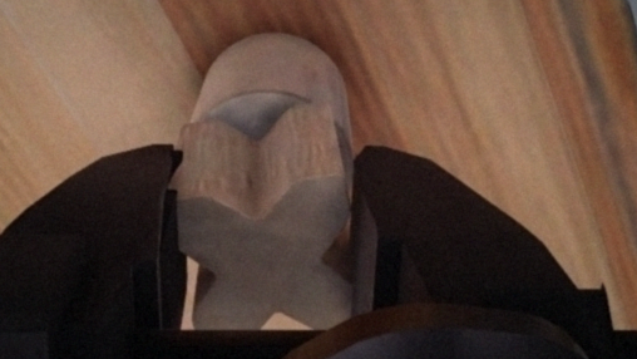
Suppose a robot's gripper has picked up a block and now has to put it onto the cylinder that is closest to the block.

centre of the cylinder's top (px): (266, 171)
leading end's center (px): (267, 182)
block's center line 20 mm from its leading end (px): (268, 250)
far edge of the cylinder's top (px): (259, 244)
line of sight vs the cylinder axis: 28°
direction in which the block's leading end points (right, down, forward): [-0.02, -0.47, 0.88]
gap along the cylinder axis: 3.5 mm
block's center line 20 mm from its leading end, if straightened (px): (259, 252)
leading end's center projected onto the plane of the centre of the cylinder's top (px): (268, 172)
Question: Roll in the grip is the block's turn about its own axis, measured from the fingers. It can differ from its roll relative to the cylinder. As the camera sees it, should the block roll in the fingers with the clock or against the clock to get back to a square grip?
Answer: with the clock
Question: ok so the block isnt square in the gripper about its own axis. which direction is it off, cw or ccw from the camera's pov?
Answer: ccw
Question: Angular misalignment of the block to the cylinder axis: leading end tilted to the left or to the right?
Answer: left
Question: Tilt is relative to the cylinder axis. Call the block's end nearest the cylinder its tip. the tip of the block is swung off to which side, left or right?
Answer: left
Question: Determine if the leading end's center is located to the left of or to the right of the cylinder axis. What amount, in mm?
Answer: right, 0.2 mm
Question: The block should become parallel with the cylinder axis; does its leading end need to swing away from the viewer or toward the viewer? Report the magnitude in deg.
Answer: toward, 1°
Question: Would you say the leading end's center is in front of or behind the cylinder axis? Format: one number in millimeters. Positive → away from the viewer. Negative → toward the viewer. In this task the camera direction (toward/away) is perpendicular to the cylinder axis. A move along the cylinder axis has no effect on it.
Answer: 0.1
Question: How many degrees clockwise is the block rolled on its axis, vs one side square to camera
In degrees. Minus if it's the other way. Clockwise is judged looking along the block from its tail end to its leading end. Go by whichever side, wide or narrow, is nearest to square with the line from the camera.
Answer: -9
